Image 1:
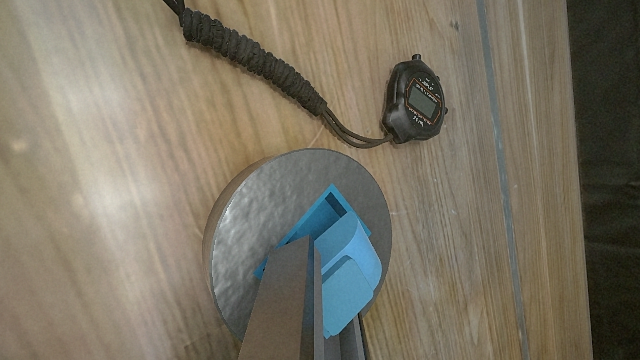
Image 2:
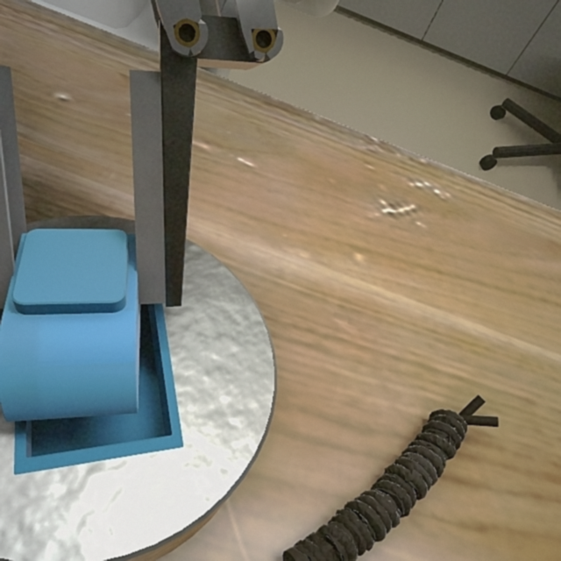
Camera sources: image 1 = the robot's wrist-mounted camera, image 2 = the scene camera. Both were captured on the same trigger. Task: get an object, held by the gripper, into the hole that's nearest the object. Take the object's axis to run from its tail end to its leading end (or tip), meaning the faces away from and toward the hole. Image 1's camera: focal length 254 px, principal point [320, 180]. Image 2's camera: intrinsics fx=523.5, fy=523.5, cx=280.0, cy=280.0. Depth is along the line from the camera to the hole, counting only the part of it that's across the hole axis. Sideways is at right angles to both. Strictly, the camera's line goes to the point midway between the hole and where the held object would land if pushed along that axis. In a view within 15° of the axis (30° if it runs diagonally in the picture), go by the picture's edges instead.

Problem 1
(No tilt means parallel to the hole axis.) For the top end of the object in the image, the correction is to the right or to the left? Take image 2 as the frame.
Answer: right
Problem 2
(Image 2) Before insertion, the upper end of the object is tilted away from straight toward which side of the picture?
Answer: Left
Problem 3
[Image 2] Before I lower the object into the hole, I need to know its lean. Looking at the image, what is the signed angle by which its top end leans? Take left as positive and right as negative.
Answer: 5.1°
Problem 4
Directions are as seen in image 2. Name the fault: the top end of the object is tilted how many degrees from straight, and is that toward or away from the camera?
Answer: 7.5 degrees away from the camera
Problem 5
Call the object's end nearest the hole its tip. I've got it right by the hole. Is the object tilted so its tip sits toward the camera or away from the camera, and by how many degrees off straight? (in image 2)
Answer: Tip toward the camera, 7.5°
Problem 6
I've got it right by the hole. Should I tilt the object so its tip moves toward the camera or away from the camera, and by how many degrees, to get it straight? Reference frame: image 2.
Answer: Tip away from the camera, 7.5°
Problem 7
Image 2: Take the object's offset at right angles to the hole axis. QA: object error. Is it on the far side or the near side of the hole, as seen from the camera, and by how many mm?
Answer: Far side, 2 mm
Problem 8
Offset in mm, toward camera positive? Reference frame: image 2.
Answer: -2 mm
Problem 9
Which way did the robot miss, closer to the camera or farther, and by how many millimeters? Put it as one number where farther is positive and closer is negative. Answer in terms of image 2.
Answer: +2 mm
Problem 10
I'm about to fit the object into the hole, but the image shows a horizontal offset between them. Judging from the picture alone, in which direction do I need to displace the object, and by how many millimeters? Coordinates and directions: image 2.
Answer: Right, 4 mm.
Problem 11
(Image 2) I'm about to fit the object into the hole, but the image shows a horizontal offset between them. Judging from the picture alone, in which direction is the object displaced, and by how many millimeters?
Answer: Left, 4 mm.
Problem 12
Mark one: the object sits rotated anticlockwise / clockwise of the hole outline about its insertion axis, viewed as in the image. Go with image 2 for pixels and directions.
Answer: clockwise
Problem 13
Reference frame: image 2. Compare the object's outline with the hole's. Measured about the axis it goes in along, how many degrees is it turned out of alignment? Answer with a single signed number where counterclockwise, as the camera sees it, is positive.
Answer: -7.0 degrees
